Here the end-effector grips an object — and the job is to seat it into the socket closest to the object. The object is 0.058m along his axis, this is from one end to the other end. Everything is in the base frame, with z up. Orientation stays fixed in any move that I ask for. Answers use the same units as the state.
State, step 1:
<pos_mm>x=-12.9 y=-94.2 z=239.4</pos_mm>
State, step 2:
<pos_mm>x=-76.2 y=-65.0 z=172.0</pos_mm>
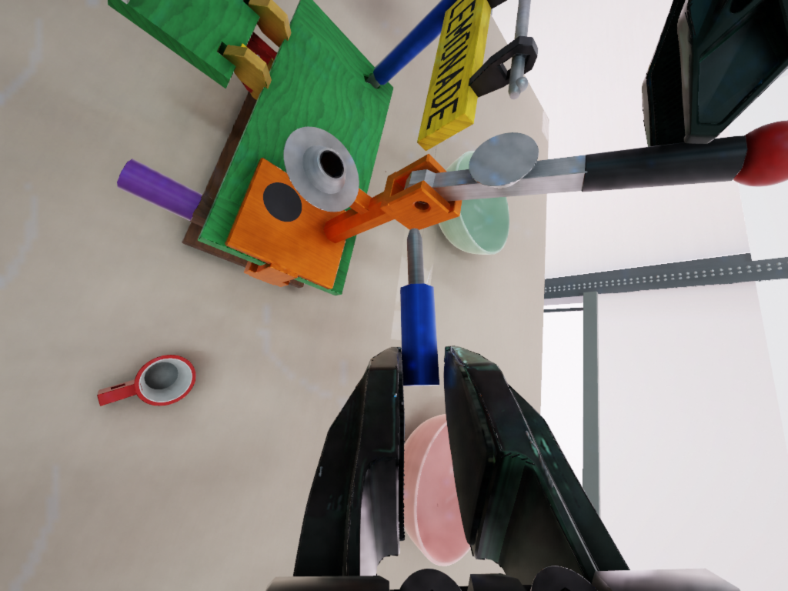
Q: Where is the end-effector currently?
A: x=-76.2 y=-65.0 z=172.0

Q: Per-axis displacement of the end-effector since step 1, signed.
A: x=-63.3 y=29.2 z=-67.4

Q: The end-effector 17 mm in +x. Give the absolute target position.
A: x=-59.2 y=-65.0 z=172.0
